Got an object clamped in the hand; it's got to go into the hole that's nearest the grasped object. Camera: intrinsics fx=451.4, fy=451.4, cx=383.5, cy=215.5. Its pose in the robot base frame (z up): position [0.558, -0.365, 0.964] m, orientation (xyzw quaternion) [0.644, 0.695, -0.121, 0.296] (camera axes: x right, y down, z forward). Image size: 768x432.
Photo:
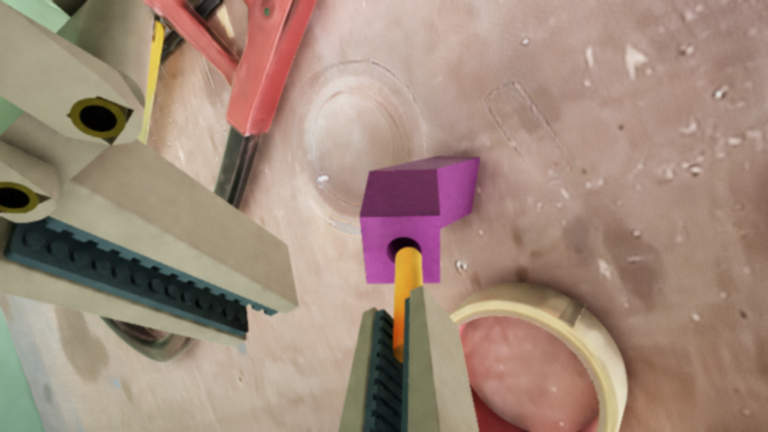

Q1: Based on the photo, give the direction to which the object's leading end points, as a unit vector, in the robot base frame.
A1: [-0.34, -0.50, -0.80]
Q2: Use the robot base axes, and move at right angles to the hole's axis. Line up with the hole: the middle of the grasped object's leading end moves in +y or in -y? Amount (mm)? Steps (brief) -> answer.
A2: Move right ≈ -1.7 mm, along [0.03, 0.86, -0.51]
Move away from the camera ≈ 3.0 mm, along [0.96, -0.17, -0.22]
y: -1.7 × 0.86 + 3.0 × -0.17 = -2.0 mm
Final answer: 2.0 mm -y
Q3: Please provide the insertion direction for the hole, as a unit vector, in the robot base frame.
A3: [-0.28, -0.49, -0.83]
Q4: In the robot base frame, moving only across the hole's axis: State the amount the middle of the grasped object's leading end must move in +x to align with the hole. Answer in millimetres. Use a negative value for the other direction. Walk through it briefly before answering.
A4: Move right ≈ -1.7 mm, along [0.03, 0.86, -0.51]
Move away from the camera ≈ 3.0 mm, along [0.96, -0.17, -0.22]
x: -1.7 × 0.03 + 3.0 × 0.96 = 2.8 mm
Final answer: +2.8
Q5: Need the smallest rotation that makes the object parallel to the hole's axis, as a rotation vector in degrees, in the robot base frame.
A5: [1, -4, 2]
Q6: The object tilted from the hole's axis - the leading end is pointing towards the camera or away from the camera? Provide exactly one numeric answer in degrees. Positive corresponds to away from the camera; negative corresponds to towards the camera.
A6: -4
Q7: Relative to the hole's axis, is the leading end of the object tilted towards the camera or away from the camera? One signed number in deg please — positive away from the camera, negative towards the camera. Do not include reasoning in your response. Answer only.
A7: -4
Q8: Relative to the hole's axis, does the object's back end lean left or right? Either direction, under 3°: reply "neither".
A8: neither
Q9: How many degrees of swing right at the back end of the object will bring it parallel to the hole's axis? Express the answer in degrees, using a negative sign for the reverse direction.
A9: -1
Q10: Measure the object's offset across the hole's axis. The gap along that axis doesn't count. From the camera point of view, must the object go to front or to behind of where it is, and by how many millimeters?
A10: To behind, 3.0 mm
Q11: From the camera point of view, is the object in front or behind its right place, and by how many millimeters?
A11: In front, 3.0 mm
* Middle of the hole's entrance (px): [403, 251]
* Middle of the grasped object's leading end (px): [408, 253]
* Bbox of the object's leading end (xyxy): [397, 244, 419, 261]
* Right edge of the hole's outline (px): [421, 252]
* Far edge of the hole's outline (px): [403, 265]
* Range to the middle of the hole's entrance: 16.6 cm
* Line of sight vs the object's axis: 39°
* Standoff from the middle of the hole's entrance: 4.9 mm
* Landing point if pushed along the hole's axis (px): [408, 245]
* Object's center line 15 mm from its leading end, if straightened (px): [407, 279]
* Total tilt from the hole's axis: 4°
